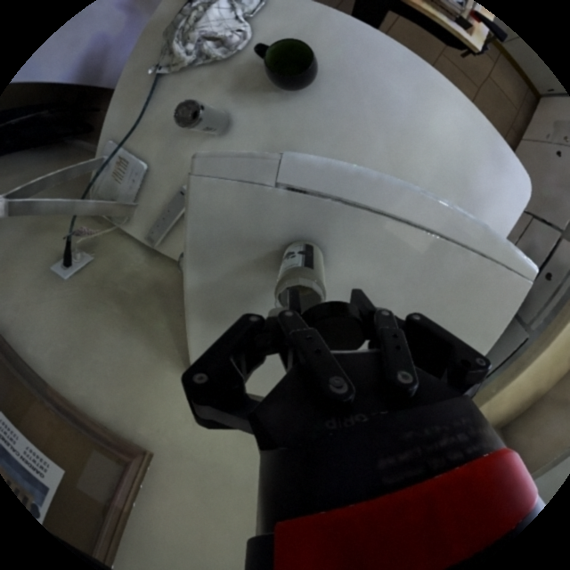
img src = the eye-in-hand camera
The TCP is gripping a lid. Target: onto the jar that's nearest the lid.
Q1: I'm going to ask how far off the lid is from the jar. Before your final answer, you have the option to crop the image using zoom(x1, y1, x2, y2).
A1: zoom(240, 200, 410, 370)
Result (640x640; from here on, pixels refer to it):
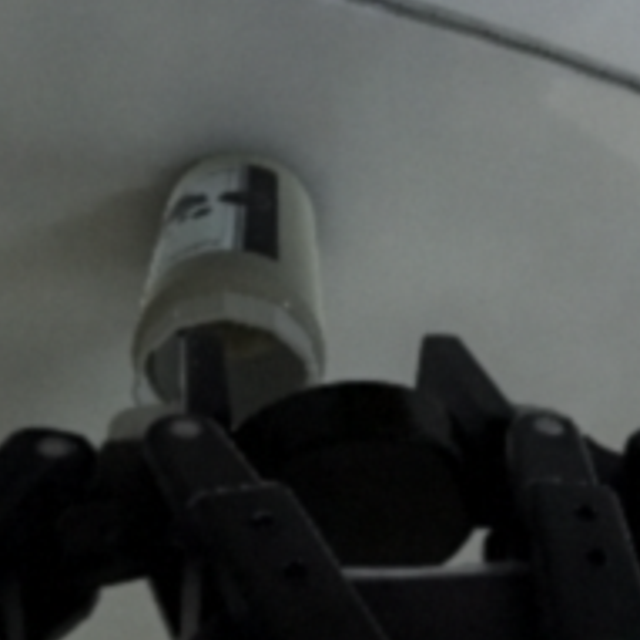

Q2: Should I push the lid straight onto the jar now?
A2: No. Swing the lid's tail end 5° to the left and 9° nearer to the camera, pivoting on its leading end. Shift the lid 21.9 mm to the left and 5.8 mm further from the camera. Then guide it straight on.

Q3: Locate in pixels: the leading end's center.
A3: [341, 475]

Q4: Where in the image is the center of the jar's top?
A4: [225, 395]

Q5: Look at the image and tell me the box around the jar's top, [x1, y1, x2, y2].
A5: [133, 314, 319, 467]

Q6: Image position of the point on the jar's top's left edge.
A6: [131, 395]

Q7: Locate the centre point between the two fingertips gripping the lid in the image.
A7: [317, 374]

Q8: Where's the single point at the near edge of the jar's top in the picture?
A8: [221, 313]

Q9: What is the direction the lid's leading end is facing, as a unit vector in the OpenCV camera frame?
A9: [0.01, -0.63, 0.78]

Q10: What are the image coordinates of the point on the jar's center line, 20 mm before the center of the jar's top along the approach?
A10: [219, 457]

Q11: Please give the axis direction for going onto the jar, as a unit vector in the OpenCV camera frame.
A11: [0.10, -0.51, 0.86]

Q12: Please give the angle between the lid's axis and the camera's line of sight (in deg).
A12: 50°

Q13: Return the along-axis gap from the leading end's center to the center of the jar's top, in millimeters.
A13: 31.6 mm

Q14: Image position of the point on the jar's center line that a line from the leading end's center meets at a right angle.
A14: [215, 499]

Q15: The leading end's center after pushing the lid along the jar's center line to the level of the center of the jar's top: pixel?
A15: [333, 371]

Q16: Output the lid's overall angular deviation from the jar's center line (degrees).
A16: 10°
